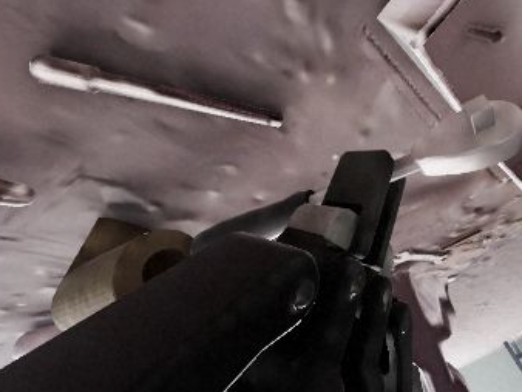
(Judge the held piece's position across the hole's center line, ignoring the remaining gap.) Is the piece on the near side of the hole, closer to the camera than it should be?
No

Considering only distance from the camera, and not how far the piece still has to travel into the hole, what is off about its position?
It is too far from the camera

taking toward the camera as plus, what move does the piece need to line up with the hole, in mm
+8 mm

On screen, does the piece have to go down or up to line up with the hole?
Down
